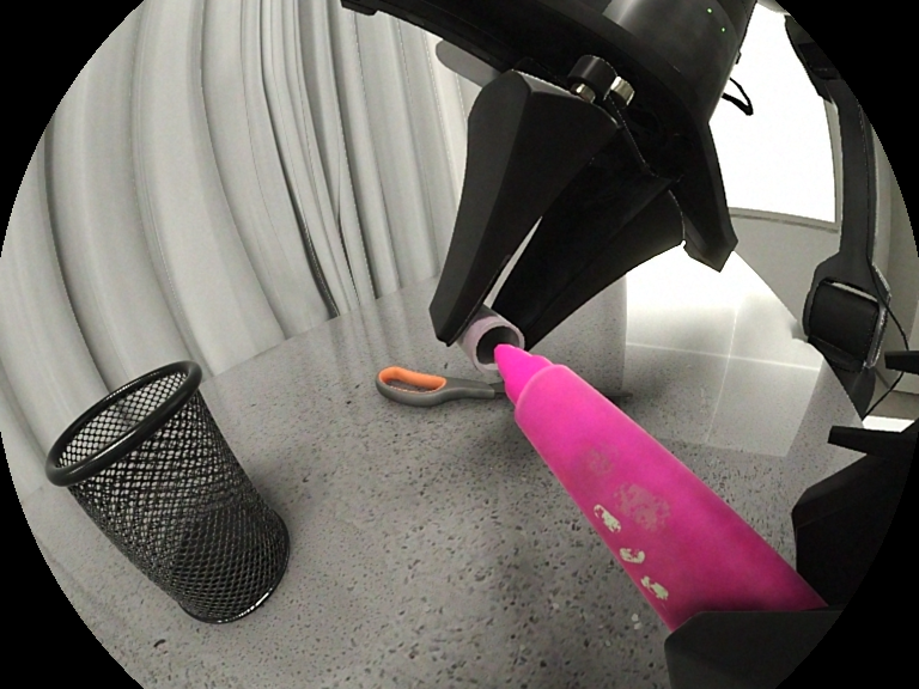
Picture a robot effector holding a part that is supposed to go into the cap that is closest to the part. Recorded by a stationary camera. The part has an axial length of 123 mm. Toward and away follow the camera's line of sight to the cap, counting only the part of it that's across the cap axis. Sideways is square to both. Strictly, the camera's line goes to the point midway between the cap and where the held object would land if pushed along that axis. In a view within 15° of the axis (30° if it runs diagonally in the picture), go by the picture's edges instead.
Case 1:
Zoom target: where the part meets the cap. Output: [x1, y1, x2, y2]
[440, 300, 560, 420]
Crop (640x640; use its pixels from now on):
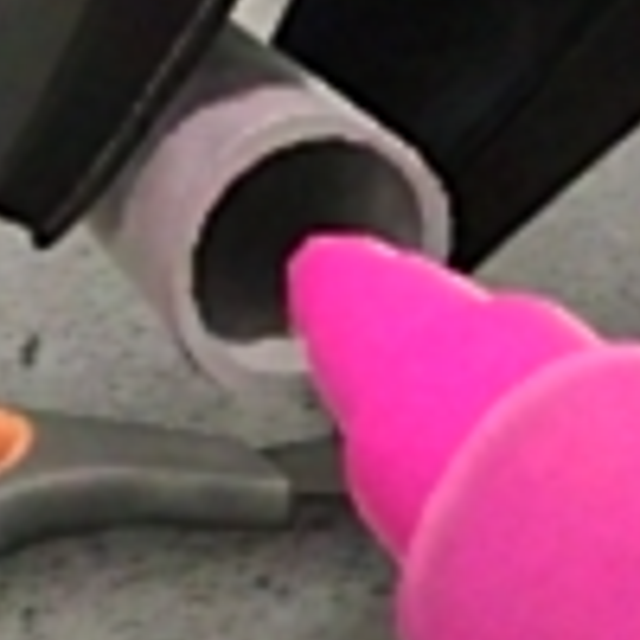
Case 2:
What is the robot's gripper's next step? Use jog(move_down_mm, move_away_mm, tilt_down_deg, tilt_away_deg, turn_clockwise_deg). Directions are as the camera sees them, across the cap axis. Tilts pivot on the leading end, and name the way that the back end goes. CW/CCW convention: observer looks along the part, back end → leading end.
jog(0.0, 0.4, -1, 0, 0)
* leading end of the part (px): (310, 258)
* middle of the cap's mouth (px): (310, 257)
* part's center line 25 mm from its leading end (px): (575, 528)
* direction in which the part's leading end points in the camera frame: [-0.29, -0.38, 0.88]
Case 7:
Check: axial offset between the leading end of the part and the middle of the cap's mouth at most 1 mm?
yes
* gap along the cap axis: 1 mm
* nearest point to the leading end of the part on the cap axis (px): (315, 262)
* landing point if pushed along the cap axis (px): (305, 253)
